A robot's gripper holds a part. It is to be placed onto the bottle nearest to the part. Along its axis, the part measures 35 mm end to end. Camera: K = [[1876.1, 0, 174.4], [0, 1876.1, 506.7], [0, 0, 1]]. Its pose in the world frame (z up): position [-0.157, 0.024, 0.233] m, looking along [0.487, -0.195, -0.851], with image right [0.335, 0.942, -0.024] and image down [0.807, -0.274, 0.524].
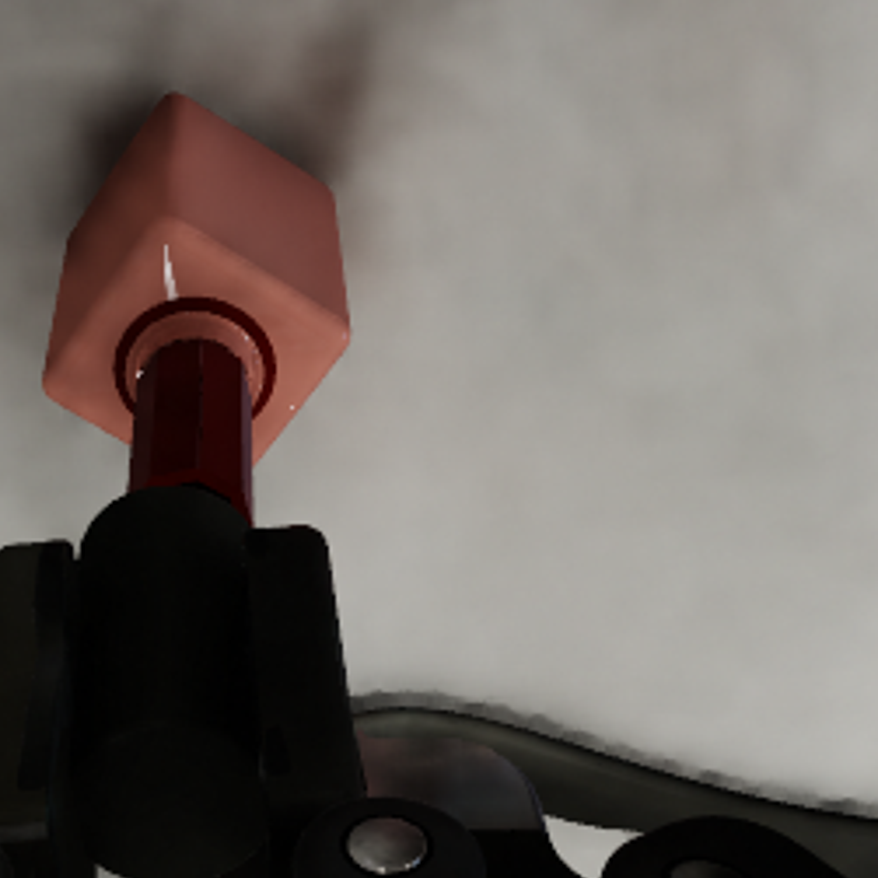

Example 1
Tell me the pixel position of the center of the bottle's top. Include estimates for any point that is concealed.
(189, 523)
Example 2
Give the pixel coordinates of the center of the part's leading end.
(169, 560)
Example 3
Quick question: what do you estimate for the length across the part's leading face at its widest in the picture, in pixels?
182
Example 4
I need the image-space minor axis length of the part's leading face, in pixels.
151
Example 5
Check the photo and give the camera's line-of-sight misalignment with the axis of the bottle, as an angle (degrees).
32
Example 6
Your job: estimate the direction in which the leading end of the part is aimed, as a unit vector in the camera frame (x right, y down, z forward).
[0.00, -0.53, 0.85]
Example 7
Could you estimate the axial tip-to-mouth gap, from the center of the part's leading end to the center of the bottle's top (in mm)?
10
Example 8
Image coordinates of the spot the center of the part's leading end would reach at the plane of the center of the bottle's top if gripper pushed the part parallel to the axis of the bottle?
(172, 503)
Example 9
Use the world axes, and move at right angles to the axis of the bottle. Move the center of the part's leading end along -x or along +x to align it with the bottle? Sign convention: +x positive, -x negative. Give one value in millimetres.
3
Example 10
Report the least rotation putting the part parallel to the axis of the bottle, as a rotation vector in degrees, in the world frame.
[1, -1, 0]
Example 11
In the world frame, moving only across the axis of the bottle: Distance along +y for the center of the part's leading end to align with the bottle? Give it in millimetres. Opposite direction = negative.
1
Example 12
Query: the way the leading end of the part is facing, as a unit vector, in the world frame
[-0.01, -0.02, -1.00]
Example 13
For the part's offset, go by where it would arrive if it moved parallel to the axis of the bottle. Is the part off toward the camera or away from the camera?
toward the camera
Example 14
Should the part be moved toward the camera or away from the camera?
away from the camera
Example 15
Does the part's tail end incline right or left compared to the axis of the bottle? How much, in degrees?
1° right
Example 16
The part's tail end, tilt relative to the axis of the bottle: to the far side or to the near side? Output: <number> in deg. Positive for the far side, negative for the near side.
0
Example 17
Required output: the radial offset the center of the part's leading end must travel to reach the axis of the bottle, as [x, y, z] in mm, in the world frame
[2.7, 0.9, 0.0]
